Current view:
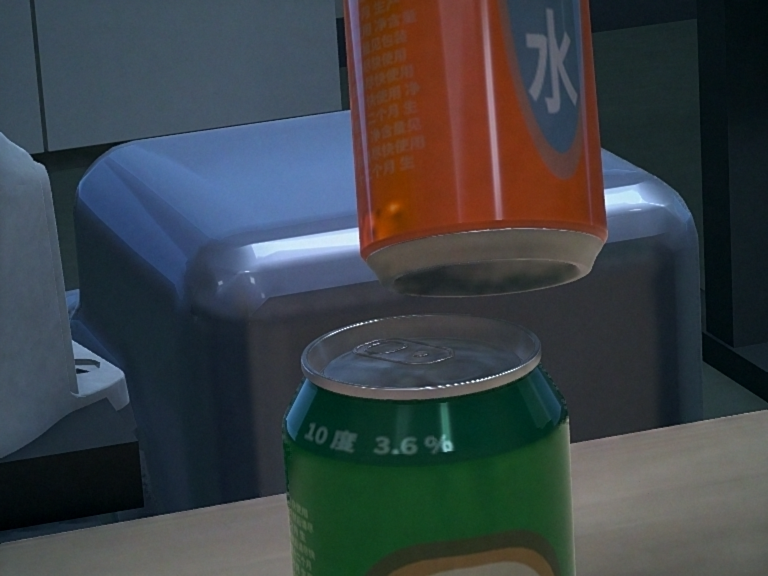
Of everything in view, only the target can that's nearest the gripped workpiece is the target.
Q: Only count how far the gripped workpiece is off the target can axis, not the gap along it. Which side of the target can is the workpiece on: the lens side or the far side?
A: the far side

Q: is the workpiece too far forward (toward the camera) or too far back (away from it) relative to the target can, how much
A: too far back, 3.9 mm

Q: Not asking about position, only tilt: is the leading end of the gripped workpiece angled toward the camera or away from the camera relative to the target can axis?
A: Toward

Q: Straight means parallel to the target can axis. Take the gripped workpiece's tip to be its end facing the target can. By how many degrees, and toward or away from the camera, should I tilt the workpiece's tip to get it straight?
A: 27 degrees, away from the camera.

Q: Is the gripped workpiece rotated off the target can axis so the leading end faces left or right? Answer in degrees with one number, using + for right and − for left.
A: 1

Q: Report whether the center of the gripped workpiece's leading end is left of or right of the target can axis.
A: Right

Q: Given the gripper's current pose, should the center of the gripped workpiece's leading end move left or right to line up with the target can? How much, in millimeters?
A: Left, 15.9 mm

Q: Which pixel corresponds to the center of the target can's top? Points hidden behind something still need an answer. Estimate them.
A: (420, 349)

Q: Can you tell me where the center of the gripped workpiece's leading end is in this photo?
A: (486, 278)

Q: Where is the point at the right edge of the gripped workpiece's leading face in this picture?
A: (593, 270)

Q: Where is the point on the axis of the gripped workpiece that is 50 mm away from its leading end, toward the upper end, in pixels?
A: (470, 65)

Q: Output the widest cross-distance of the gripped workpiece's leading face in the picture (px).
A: 215 px

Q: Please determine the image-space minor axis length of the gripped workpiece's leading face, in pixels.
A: 38 px

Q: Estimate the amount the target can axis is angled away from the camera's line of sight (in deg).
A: 72°

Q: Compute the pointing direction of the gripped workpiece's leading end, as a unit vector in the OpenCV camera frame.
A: [0.07, 0.98, -0.18]

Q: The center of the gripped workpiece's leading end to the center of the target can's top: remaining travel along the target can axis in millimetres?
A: 14.8 mm

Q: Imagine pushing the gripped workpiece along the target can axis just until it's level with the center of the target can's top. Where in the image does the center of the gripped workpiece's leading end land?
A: (489, 340)

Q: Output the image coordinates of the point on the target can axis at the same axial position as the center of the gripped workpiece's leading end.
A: (416, 287)
